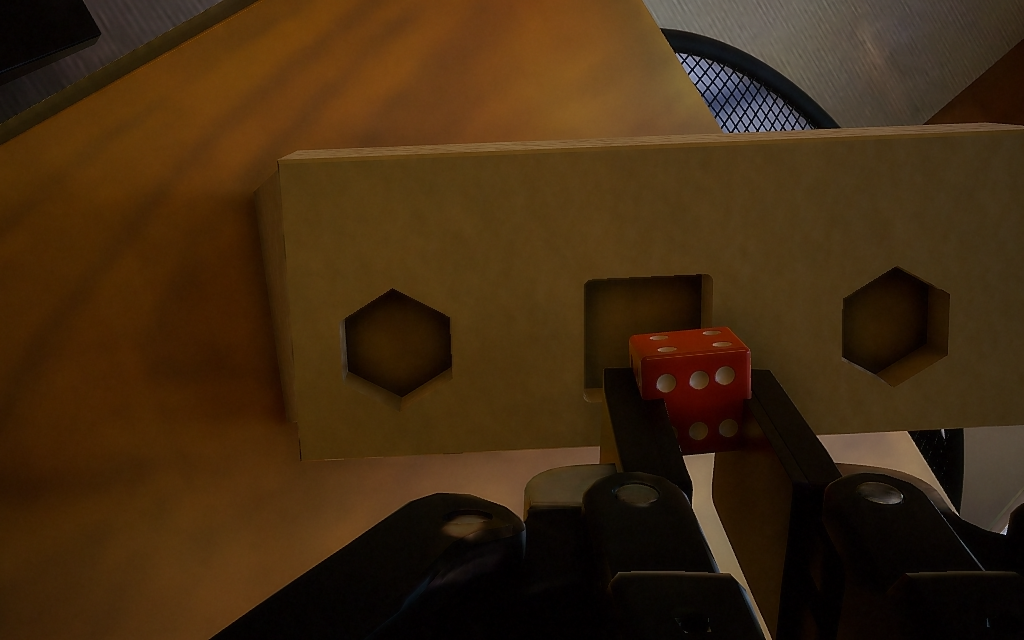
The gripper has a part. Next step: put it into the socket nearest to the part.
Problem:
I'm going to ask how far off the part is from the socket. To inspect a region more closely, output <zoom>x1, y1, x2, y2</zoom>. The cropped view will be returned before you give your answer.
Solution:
<zoom>510, 130, 830, 450</zoom>
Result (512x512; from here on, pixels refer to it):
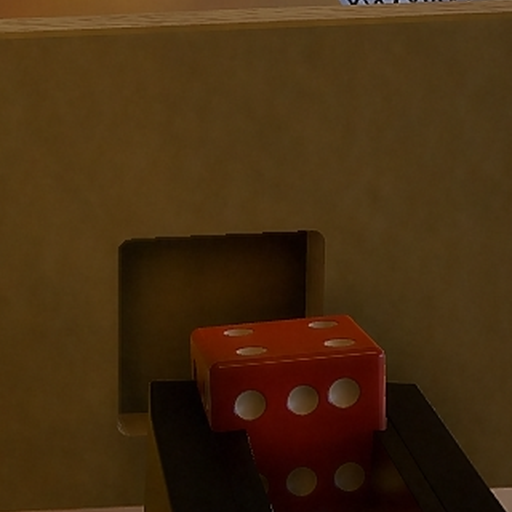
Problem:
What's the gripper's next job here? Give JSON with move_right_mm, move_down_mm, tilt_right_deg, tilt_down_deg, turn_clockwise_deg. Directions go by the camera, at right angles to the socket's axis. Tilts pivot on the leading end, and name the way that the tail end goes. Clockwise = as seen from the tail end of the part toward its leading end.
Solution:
{"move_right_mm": -2.1, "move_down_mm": -2.2, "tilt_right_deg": 0, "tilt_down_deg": 1, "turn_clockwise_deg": 3}
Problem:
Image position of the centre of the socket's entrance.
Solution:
[220, 334]
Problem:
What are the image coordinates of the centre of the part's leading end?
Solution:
[271, 396]
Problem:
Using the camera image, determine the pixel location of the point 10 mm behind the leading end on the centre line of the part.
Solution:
[294, 424]
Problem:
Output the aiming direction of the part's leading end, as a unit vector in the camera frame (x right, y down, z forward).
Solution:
[-0.05, -0.19, 0.98]
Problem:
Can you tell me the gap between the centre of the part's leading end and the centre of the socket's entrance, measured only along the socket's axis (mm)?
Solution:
16 mm
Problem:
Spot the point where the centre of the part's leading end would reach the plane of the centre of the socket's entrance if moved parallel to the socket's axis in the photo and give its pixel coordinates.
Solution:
[241, 356]
